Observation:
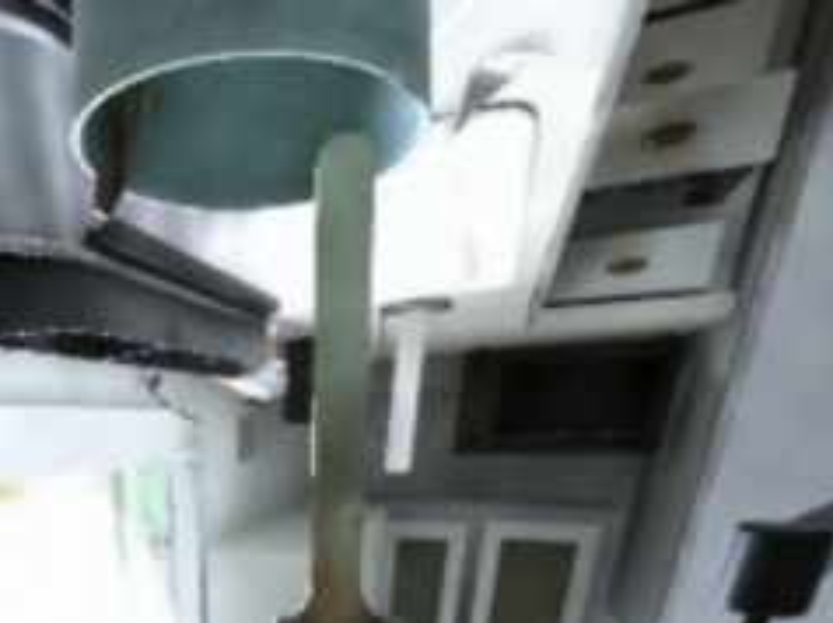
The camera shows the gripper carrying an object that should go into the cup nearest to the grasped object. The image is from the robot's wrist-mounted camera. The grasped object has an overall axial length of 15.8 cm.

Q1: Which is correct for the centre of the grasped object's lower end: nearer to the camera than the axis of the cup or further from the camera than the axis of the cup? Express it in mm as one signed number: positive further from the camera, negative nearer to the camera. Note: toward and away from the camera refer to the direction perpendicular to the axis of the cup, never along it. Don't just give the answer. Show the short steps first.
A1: Leading end at [346, 134], cup at [249, 152]
Gap along the axis ≈ 1.7 mm
Pushed straight in, it lands at [347, 125]
Its miss has a component of 19.7 px nearer to the camera
Scale that way ≈ 1.82 px/mm
Offset = 19.7 / 1.82 = 10.8 mm
Answer: -10.8
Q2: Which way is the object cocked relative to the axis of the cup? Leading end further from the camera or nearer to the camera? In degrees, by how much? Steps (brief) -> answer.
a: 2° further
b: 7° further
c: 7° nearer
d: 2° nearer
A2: If it were straight, the object would be seen about 71° from end-on
It's seen about 64° from end-on
Its back end leans 71 - 64 = 7° nearer to the camera, so its leading end points further from the camera
Answer: b
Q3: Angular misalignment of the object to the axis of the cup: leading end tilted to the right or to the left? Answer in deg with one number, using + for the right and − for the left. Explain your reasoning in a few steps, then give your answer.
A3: Leading end at [346, 134]
50 mm back along its center line: [341, 367]
If it were straight, that would be at [335, 371]
The difference has a component of 4.4 px to the right
At about 3.8 px/mm, that's 4.4 / 3.8 = 1.2 mm
Its back end leans asin(1.2 / 50) = 1° that way, so its leading end points to the left
Answer: -1
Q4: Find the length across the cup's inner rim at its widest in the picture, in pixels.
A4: 343
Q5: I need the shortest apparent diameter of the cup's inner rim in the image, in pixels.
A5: 153
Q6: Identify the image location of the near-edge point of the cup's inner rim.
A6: [234, 56]
